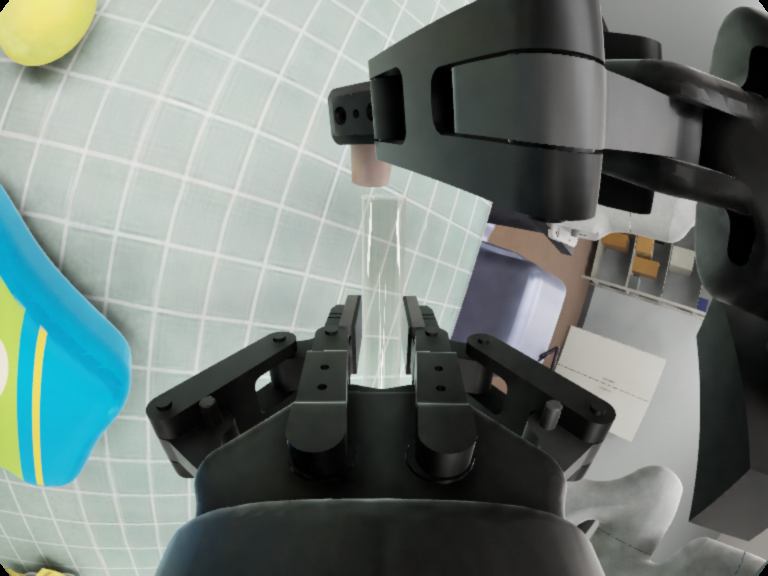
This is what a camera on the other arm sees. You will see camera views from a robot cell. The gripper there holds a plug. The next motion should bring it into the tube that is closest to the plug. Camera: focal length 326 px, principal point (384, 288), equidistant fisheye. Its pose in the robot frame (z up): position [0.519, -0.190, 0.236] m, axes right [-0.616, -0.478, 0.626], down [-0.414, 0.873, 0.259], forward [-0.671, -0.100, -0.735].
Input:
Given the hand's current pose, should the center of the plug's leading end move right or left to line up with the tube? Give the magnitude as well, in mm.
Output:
6 mm right

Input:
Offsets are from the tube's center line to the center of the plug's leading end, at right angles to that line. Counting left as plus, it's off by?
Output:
6 mm

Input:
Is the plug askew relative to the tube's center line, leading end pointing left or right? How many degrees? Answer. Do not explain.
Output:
3° left

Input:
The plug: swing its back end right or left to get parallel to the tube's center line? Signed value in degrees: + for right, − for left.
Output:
-3

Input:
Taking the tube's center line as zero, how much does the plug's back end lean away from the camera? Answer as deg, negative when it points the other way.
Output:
-13

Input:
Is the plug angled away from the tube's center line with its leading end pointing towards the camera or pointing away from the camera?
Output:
Away

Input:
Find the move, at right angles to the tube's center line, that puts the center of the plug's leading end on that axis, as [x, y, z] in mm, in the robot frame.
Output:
[-5.2, -3.9, 1.2]

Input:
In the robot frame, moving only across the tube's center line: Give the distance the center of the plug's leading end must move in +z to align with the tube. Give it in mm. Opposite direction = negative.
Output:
1

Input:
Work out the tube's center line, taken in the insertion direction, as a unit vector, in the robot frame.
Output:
[-0.60, 0.80, -0.01]

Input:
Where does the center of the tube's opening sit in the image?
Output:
(384, 195)

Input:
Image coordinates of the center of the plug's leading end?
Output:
(370, 182)

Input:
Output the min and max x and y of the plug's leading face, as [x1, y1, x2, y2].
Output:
[351, 178, 388, 187]

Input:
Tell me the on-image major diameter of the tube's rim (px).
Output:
39

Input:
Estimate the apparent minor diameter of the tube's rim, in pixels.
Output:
2

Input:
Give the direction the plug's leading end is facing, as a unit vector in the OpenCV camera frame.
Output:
[-0.07, 0.84, 0.54]

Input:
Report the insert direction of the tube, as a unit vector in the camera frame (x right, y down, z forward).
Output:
[-0.01, 0.94, 0.33]

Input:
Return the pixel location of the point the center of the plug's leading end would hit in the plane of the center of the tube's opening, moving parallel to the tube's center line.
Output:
(370, 195)

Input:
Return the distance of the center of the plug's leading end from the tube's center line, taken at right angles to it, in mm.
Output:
7
